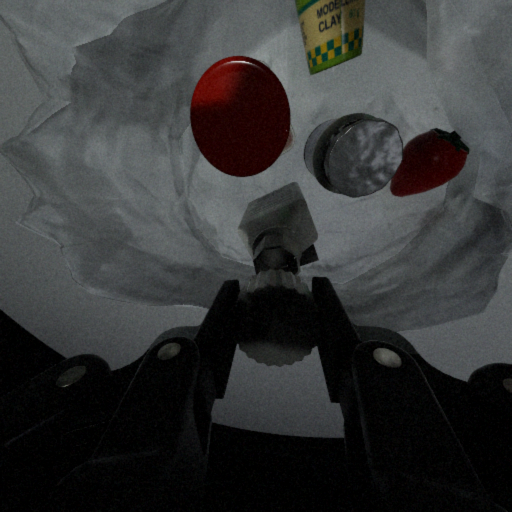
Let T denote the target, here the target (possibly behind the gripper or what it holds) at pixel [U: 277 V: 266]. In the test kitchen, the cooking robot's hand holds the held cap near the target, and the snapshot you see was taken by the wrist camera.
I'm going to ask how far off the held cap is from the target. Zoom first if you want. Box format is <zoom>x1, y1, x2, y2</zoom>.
<zoom>210, 240, 360, 390</zoom>
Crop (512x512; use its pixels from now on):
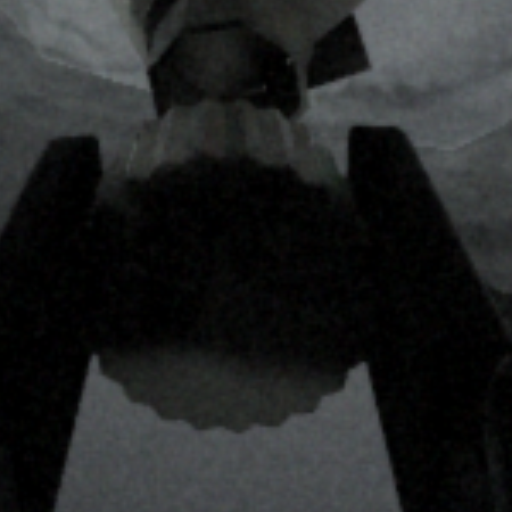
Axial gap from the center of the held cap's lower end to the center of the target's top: 30.7 mm

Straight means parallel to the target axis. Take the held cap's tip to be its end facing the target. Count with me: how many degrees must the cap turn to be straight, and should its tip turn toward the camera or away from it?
18 degrees, toward the camera.
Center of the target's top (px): (228, 91)
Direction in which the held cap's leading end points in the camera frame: [0.09, -0.21, 0.97]

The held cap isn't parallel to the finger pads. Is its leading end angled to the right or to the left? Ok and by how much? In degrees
Left, 1°
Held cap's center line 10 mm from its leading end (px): (222, 258)
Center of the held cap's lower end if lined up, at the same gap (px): (227, 222)
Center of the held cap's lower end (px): (222, 220)
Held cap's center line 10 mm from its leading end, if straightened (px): (221, 281)
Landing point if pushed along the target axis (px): (224, 90)
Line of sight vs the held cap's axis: 25°
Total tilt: 18°
